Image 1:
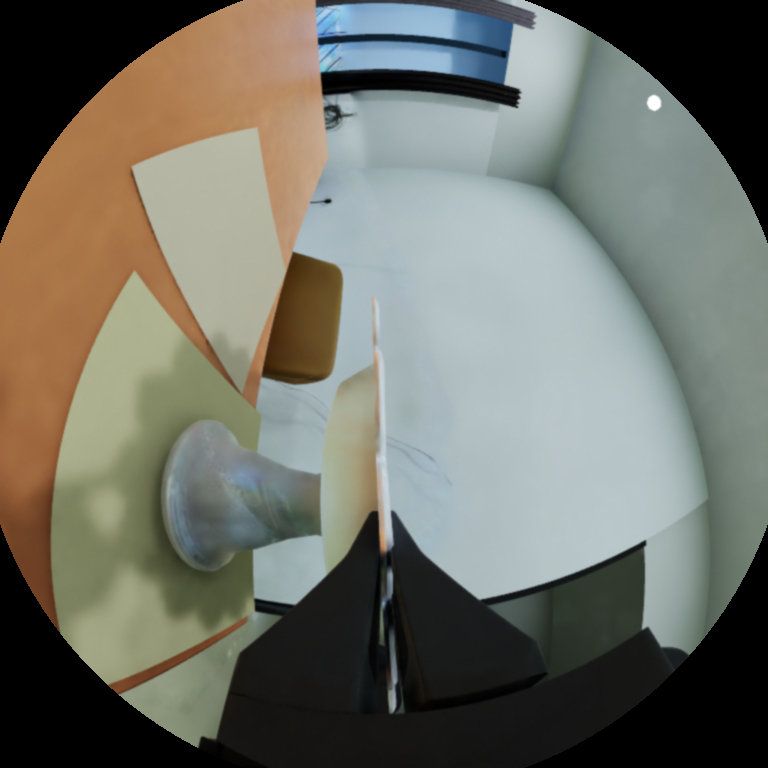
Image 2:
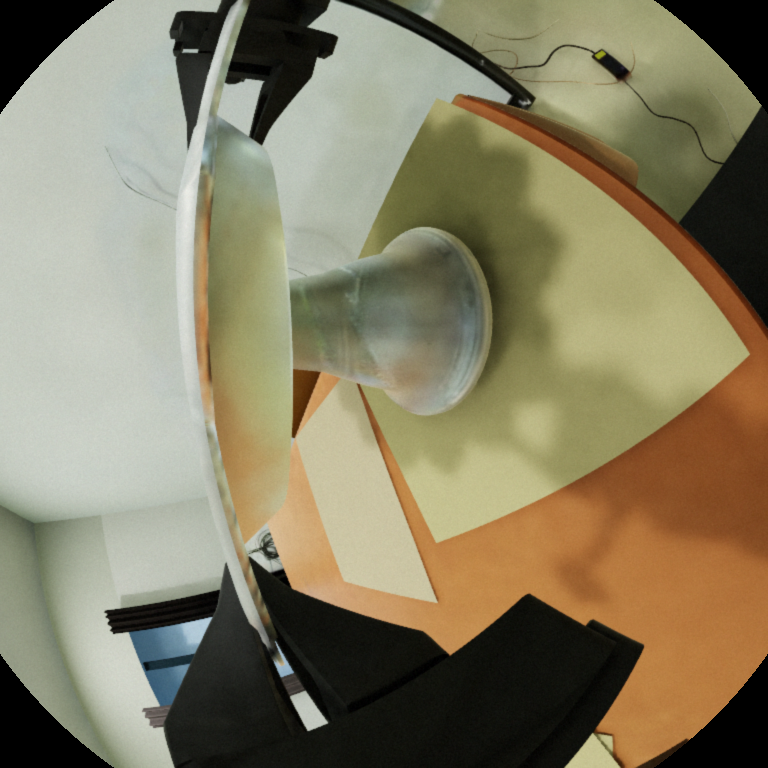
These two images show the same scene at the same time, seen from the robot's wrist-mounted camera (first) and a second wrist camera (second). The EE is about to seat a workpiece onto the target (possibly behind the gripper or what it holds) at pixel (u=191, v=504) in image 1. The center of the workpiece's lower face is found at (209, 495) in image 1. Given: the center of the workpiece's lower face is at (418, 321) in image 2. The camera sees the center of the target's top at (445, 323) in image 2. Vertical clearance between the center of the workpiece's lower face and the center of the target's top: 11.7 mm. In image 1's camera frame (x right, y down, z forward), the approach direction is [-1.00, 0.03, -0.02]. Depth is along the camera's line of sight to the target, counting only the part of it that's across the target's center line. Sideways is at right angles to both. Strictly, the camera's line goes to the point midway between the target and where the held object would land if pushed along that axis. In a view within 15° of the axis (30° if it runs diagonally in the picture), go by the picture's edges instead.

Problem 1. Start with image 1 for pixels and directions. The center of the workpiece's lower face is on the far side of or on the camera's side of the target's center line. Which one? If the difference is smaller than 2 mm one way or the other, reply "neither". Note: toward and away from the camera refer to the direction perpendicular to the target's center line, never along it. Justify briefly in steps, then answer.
Image 1: leading end at (209, 495), target at (191, 504)
Image 2: leading end at (418, 321), target at (445, 323)
Let g be the gap along the axis, d the offset away from image 1's camera, and s the offset downward in image 1
s ≈ -11.4 mm
In image 1 it looks 17.2 mm out along the axis: 0.79 g + 0.61 d + 0.02 s = 17.2
In image 2 it looks -1.6 mm across the axis (down is positive): -0.72 d - 0.7 s = -1.6
Solving: g = 11.8 mm, d = 13.3 mm
So: far side
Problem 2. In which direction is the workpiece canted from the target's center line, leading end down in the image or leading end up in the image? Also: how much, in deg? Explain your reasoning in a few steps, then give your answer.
Leading end at (209, 495)
50 mm back along its center line: (256, 501)
If it were straight, that would be at (256, 501)
The difference has a component of 0.4 px up in the image
At about 1.12 px/mm, that's 0.4 / 1.12 = 0.4 mm
Its tail end leans asin(0.4 / 50) = 0° that way
So: 0°
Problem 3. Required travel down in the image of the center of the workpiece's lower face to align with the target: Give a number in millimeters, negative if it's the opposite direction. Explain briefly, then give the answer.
Leading end at (209, 495), target at (191, 504)
Gap along the axis ≈ 11.7 mm
Pushed straight on, it lands at (200, 494)
Its miss has a component of 12.1 px up in the image
Scale that way ≈ 1.06 px/mm
Offset = 12.1 / 1.06 = 11.4 mm
So: 11.4
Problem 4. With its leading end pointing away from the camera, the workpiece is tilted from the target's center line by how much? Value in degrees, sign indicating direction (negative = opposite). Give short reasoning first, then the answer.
If it were straight, the workpiece would be seen about 56° from end-on
It's seen about 57° from end-on
Its tail end leans 57 - 56 = 1° away from the camera, so its leading end points towards the camera
So: -1
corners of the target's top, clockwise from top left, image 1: (135, 269), (262, 415), (255, 611), (78, 695)
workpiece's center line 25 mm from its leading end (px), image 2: (391, 321)
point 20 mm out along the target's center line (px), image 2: (425, 323)
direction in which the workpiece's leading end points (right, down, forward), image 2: [0.83, -0.12, 0.54]
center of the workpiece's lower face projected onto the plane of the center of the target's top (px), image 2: (430, 321)
